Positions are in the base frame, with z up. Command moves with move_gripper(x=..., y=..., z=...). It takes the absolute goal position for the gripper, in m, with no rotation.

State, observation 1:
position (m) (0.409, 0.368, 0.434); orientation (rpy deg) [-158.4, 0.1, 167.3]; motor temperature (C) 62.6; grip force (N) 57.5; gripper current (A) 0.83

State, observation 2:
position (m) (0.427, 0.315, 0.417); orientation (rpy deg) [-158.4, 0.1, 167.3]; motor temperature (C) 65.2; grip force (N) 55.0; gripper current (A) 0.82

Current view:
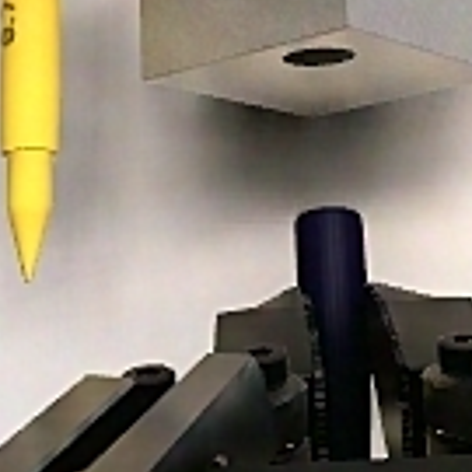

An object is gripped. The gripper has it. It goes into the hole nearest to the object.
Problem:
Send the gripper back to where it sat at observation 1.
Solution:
move_gripper(x=0.409, y=0.368, z=0.434)
